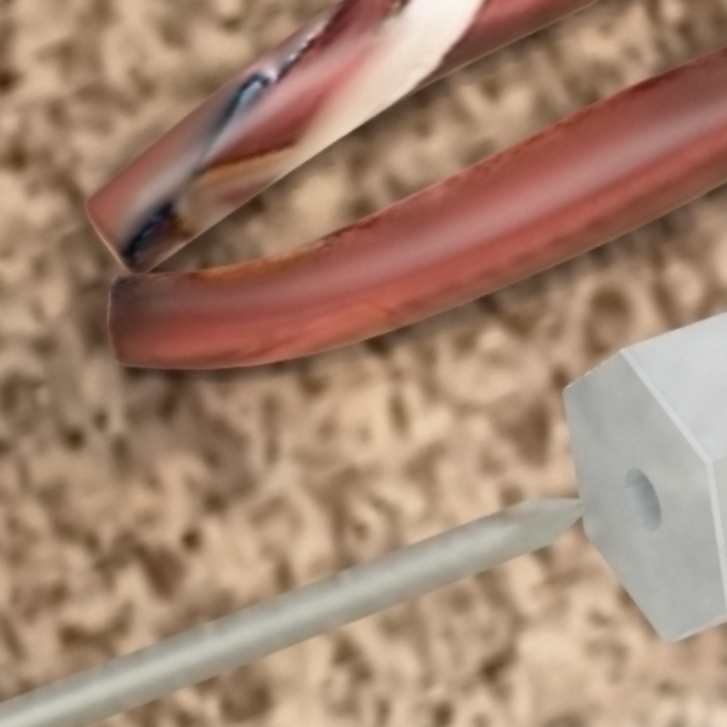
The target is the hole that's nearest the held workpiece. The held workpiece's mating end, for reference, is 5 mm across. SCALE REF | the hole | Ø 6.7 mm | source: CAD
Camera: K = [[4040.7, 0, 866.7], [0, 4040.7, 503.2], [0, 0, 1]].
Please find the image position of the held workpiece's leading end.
(583, 504)
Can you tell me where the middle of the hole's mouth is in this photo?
(643, 499)
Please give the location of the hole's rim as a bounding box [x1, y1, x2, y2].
[625, 468, 660, 531]
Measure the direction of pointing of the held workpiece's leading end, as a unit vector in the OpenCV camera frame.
[0.86, -0.35, 0.37]
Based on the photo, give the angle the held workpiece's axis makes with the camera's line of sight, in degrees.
72°
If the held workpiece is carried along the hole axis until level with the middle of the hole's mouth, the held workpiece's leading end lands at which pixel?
(624, 489)
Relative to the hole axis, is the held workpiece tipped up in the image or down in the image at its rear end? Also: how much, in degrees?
down, 1°
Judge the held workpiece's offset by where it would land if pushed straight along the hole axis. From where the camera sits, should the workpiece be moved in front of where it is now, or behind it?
in front
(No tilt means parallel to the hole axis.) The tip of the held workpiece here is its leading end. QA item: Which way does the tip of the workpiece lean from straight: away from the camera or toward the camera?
The tip leans 7° toward the camera.
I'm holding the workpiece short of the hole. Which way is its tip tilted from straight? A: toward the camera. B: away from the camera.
A
